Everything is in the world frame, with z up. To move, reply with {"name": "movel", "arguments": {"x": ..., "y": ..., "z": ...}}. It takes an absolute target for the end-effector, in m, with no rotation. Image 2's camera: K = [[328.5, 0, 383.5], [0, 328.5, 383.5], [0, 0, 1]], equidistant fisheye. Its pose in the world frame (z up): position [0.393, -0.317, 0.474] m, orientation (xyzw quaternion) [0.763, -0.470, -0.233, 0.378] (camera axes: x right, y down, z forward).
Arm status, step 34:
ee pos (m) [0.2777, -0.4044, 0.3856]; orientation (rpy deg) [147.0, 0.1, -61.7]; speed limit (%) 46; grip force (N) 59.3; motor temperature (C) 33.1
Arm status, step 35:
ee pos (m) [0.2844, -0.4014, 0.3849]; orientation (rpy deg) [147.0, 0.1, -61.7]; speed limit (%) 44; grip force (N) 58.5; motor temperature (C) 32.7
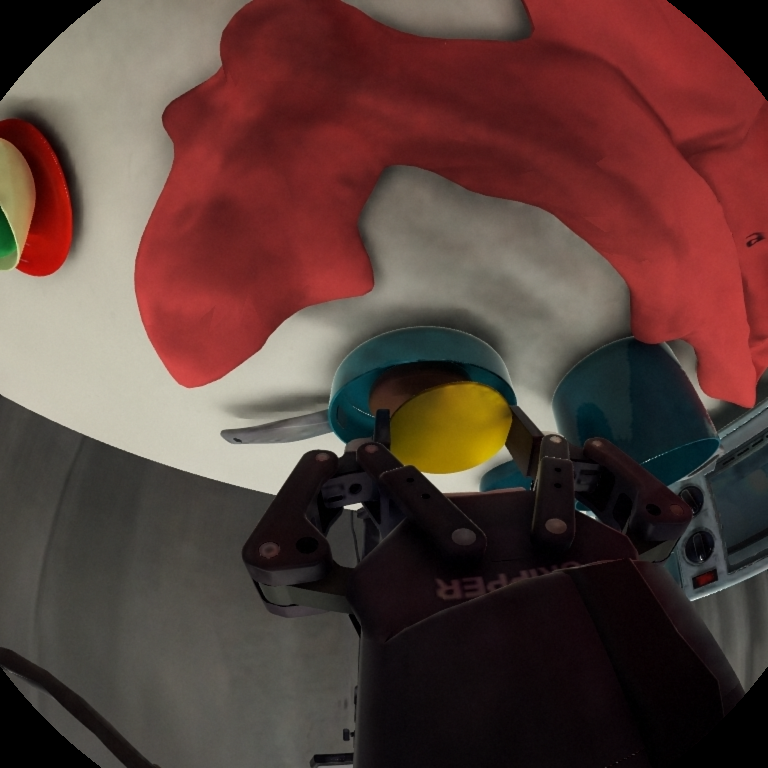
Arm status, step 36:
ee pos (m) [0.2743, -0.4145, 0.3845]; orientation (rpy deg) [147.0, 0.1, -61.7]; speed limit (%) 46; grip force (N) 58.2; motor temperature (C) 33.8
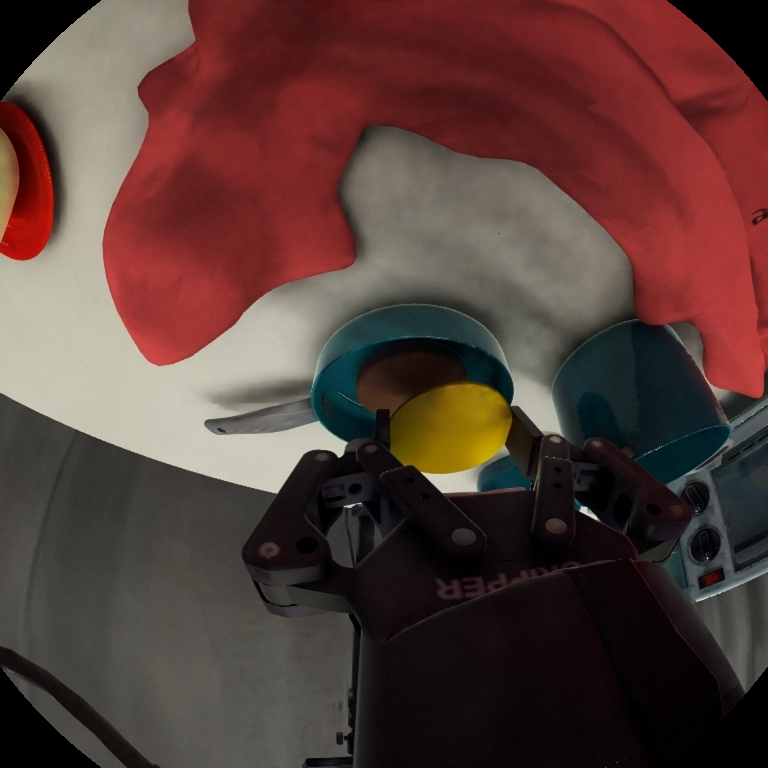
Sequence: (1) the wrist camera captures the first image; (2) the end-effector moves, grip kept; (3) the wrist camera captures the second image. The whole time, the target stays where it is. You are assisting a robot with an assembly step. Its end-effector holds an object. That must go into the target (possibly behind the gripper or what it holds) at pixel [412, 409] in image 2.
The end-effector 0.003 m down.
{"name": "movel", "arguments": {"x": 0.2743, "y": -0.4145, "z": 0.3815}}
